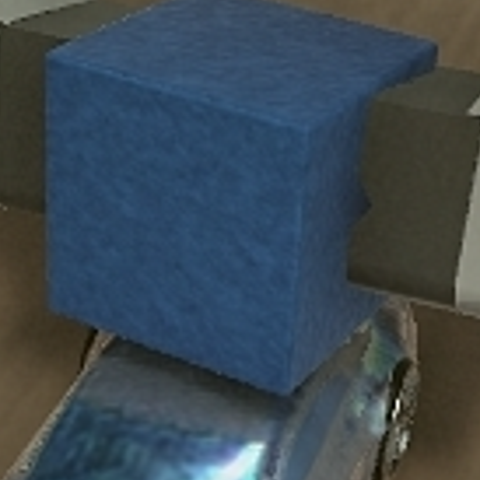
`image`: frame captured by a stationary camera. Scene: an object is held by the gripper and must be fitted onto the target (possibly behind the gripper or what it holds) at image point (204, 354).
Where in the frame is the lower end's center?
(234, 297)
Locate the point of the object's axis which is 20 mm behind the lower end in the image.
(246, 98)
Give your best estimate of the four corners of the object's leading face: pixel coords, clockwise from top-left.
(44, 312), (193, 213), (410, 283), (285, 401)
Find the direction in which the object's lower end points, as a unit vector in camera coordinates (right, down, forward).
[-0.08, 0.87, 0.49]
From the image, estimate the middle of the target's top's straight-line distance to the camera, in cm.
13.1 cm
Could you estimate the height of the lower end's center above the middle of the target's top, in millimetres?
2.0 mm
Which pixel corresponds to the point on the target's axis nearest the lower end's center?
(205, 336)
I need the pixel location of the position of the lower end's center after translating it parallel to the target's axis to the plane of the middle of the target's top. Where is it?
(234, 314)
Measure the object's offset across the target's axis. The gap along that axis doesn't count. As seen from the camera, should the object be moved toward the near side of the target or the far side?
near
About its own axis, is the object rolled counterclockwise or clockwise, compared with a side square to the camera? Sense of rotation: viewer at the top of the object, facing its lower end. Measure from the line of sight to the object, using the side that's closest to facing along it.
Clockwise
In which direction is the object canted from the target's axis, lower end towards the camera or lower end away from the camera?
Towards
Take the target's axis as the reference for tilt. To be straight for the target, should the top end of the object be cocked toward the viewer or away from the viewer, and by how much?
Toward the viewer, 5°
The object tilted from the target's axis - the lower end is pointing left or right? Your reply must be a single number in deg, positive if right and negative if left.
-2
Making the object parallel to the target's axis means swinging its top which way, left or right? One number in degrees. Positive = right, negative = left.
-2
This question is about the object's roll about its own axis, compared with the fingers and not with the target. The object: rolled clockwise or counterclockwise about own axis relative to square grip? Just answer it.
Clockwise
